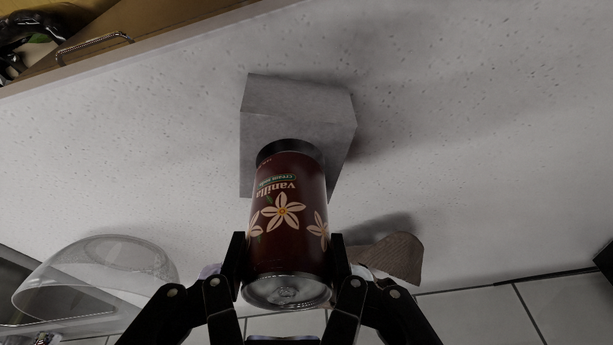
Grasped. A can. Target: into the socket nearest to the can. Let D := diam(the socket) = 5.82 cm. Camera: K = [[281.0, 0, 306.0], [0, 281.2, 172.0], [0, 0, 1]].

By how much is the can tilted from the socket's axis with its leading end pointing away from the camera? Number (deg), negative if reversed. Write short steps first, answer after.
Leading end at (290, 170)
50 mm back along its center line: (288, 219)
If it were straight, that would be at (290, 220)
The difference has a component of 0.8 px toward the camera
At about 0.78 px/mm, that's 0.8 / 0.78 = 1.0 mm
Its tail end leans asin(1.0 / 50) = 1° that way, so its leading end points away from the camera
=> 1

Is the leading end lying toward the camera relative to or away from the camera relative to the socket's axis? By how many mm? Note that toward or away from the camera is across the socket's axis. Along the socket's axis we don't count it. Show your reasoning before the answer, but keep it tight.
Leading end at (290, 170), socket at (290, 165)
Gap along the axis ≈ 2.3 mm
Pushed straight in, it lands at (290, 168)
Its miss has a component of 3.7 px away from the camera
Scale that way ≈ 0.82 px/mm
Offset = 3.7 / 0.82 = 4.5 mm
=> away, 4.5 mm
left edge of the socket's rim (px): (255, 164)
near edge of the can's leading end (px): (290, 149)
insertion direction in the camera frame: [-0.04, -0.73, 0.69]
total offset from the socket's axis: 4.4 mm
